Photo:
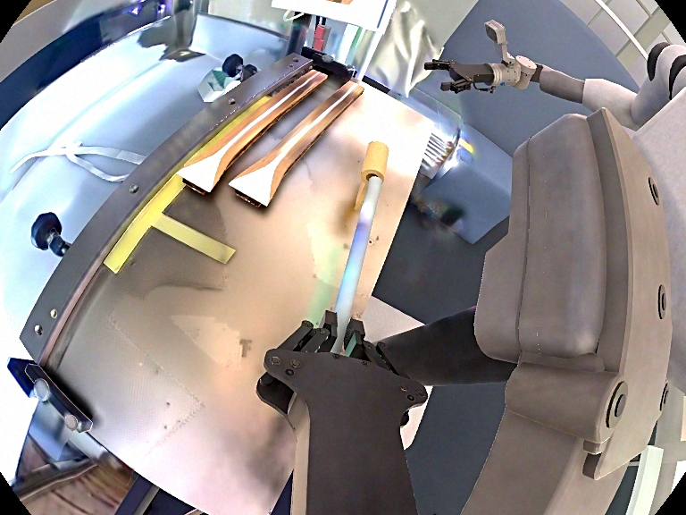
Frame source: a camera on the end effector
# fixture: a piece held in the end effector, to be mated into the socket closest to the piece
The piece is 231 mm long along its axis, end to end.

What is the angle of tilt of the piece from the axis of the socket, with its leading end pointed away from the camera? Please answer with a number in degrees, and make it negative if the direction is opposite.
-1

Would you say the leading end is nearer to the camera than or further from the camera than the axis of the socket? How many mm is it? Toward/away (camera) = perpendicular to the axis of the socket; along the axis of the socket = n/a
9 mm nearer

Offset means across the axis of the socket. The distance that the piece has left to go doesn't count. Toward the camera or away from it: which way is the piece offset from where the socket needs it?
Toward

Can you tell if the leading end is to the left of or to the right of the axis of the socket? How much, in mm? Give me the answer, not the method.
4 mm right

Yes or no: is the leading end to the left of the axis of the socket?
no
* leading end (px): [375, 181]
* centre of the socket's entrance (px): [372, 178]
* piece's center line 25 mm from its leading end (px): [370, 199]
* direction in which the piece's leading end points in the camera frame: [0.24, -0.86, 0.45]
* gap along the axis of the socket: 12 mm
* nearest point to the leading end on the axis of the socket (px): [370, 186]
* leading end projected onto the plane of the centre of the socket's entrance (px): [377, 172]
